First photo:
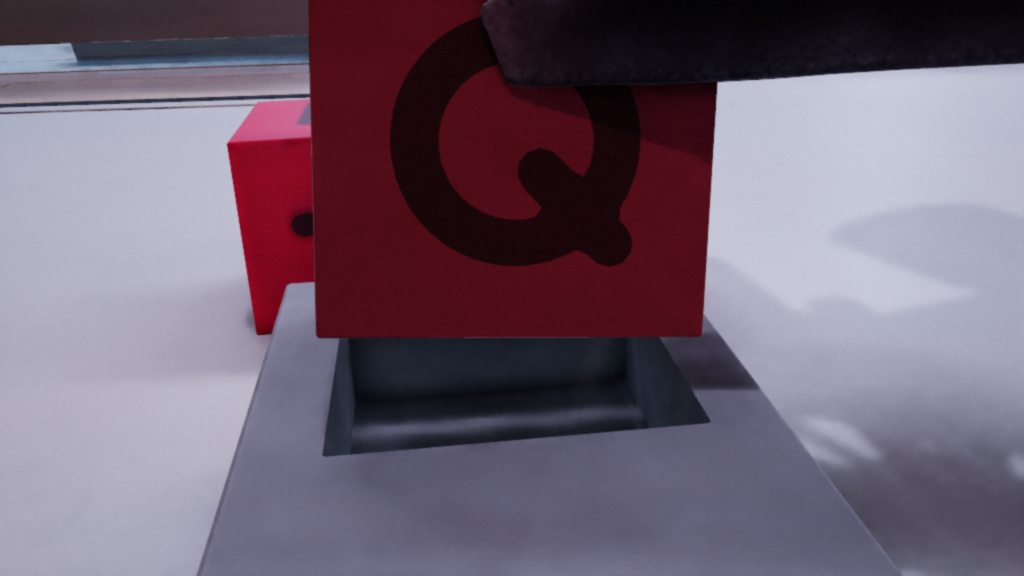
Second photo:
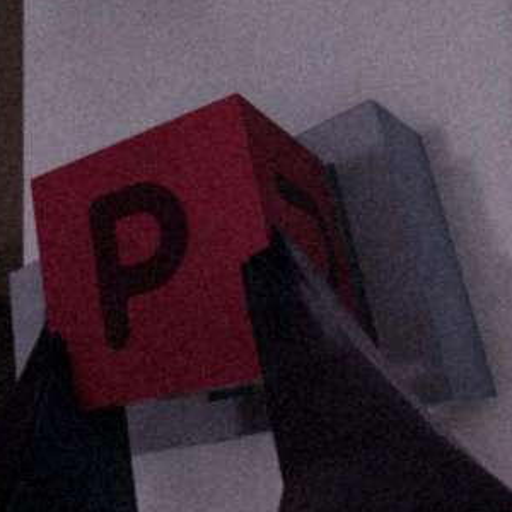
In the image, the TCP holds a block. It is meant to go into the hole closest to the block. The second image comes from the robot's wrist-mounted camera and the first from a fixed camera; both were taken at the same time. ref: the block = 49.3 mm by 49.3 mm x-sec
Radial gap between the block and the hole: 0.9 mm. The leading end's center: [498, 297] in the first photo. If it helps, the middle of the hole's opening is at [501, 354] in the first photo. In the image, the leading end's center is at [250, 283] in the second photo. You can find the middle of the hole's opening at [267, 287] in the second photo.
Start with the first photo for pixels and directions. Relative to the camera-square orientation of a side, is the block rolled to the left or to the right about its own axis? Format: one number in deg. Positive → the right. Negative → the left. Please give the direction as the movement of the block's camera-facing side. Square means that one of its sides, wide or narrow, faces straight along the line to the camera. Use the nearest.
4
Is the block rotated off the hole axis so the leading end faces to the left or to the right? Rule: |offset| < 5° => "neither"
neither
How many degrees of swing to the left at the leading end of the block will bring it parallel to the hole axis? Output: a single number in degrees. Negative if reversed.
-3
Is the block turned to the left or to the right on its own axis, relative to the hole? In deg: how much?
left, 1°
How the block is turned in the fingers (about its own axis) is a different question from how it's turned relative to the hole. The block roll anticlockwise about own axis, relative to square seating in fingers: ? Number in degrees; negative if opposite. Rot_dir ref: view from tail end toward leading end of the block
-8
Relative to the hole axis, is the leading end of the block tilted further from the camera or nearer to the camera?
nearer
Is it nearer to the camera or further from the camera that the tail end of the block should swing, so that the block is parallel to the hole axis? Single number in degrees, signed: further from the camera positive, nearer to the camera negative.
-10
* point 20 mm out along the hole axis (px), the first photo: [495, 232]
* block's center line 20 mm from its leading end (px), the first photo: [501, 165]
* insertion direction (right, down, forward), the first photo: [0.04, 0.93, 0.37]
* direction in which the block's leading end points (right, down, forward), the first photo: [-0.02, 0.98, 0.20]
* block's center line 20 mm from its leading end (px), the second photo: [214, 275]
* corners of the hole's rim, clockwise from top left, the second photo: [180, 228], [334, 161], [383, 365], [207, 402]
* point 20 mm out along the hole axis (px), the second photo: [222, 279]
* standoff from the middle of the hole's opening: 9.3 mm
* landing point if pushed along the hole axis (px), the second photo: [270, 287]
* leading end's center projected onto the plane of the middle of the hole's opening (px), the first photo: [501, 352]
